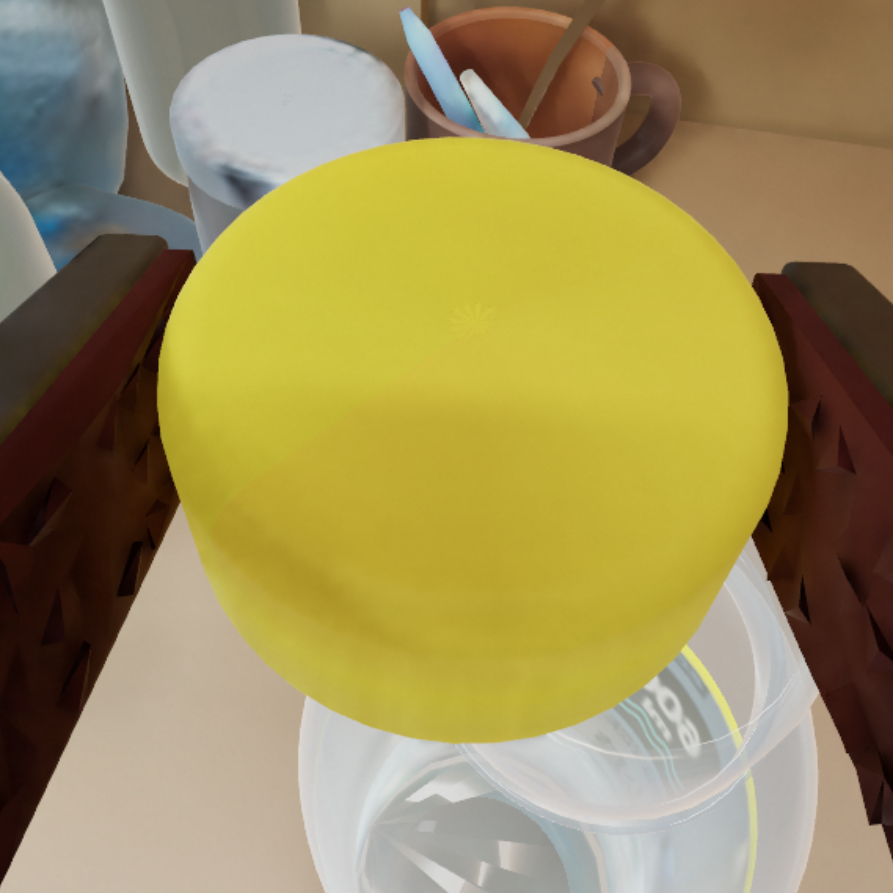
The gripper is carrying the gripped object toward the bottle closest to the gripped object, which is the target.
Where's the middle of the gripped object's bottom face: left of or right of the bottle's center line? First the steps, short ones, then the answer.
Leading end at (462, 466), bottle at (629, 562)
Gap along the axis ≈ 17.1 mm
Pushed straight on, it lands at (453, 560)
Its miss has a component of 170.6 px left
Scale that way ≈ 11.13 px/mm
Offset = 170.6 / 11.13 = 15.3 mm
Answer: left

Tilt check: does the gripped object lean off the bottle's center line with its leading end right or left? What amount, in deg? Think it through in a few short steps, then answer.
Leading end at (462, 466)
10 mm back along its center line: (469, 391)
If it were straight, that would be at (469, 392)
The difference has a component of 0.6 px left
At about 14.6 px/mm, that's 0.6 / 14.6 = 0.0 mm
Its tail end leans asin(0.0 / 10) = 0° that way
Answer: 0°

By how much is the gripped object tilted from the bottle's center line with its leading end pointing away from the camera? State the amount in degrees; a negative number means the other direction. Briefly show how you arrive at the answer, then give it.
Leading end at (462, 466)
10 mm back along its center line: (469, 391)
If it were straight, that would be at (469, 392)
The difference has a component of 1.1 px away from the camera
At about 12.26 px/mm, that's 1.1 / 12.26 = 0.1 mm
Its tail end leans asin(0.1 / 10) = 1° that way, so its leading end points towards the camera
Answer: -1
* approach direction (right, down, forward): [-0.03, 0.62, 0.78]
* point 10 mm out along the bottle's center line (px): (652, 512)
